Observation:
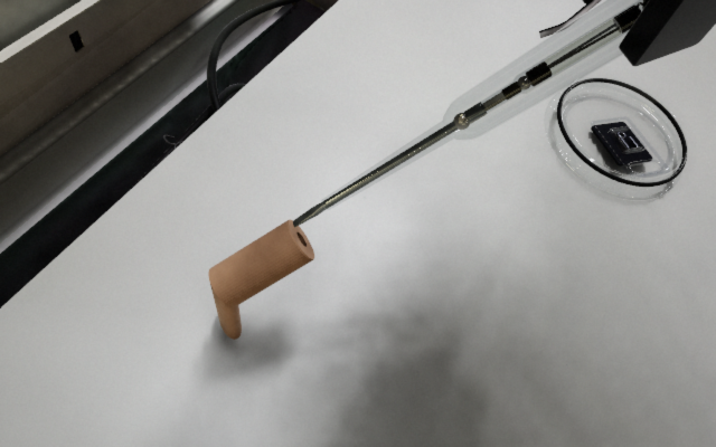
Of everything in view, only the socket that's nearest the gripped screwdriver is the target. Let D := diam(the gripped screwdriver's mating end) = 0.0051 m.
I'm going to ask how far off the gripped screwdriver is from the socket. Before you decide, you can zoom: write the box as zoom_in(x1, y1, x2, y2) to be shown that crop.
zoom_in(240, 160, 370, 290)
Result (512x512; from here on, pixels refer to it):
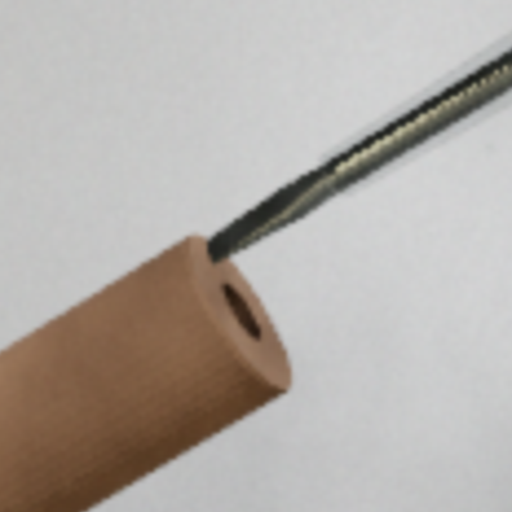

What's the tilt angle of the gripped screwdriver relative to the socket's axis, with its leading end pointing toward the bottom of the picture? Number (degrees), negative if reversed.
0

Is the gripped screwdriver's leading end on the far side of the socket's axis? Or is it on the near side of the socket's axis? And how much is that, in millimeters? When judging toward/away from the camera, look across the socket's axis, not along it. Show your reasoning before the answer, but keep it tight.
Leading end at (209, 252), socket at (241, 311)
Gap along the axis ≈ 1.5 mm
Pushed straight in, it lands at (194, 261)
Its miss has a component of 13.6 px to the near side
Scale that way ≈ 2.83 px/mm
Offset = 13.6 / 2.83 = 4.8 mm
So: 4.8 mm to the near side

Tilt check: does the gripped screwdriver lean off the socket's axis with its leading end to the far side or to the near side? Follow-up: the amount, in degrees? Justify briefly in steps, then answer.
If it were straight, the gripped screwdriver would be seen about 76° from end-on
It's seen about 65° from end-on
Its back end leans 76 - 65 = 11° to the near side, so its leading end points to the far side
So: 11° to the far side

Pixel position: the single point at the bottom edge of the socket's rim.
(259, 340)

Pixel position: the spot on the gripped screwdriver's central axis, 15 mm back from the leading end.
(347, 168)

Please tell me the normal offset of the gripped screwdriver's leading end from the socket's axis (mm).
7.6
